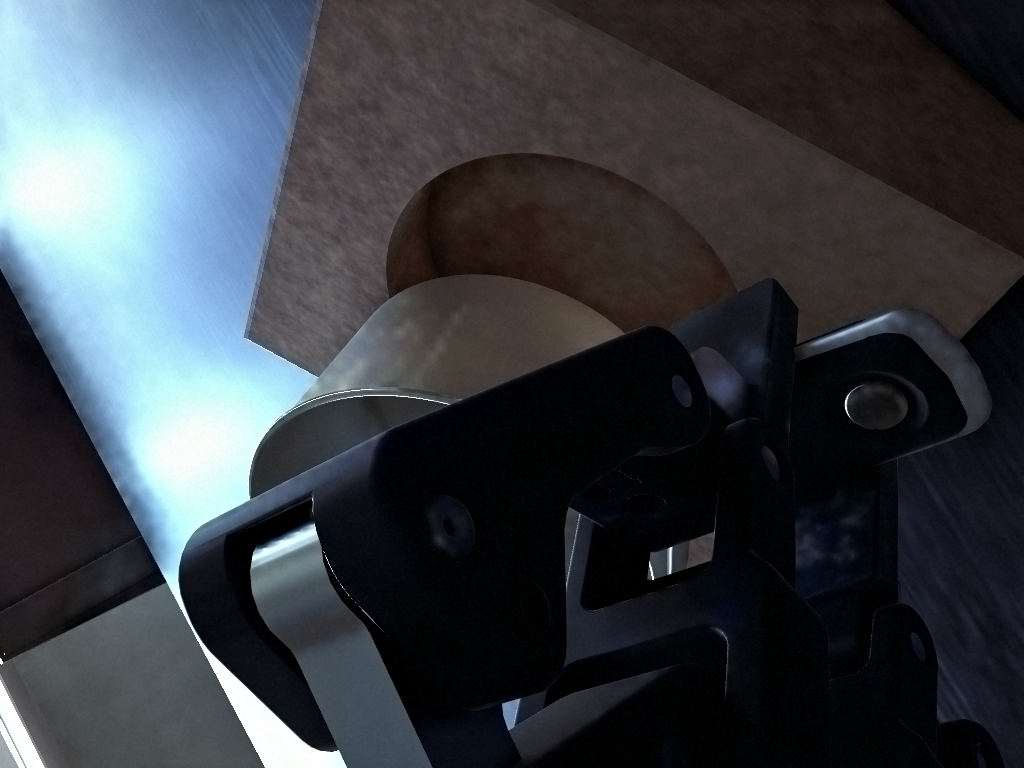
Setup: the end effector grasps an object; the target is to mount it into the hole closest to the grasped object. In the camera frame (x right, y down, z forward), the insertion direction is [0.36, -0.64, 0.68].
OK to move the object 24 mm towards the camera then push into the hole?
No. Tilt the object's rear end 3° left and 3° away from the camera, pivoting on its leading end. Then make that move, and slide it straight in.
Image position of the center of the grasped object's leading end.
(512, 412)
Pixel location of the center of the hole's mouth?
(558, 323)
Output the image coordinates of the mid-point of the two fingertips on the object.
(783, 385)
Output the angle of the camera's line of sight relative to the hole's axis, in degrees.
43
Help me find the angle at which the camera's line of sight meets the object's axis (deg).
46
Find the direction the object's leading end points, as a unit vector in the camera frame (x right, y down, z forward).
[0.30, -0.63, 0.72]
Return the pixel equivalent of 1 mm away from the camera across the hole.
3.4
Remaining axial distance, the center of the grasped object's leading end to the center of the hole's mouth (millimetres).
8 mm
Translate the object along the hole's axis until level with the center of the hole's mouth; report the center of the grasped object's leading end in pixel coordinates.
(524, 390)
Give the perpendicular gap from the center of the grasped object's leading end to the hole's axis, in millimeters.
24
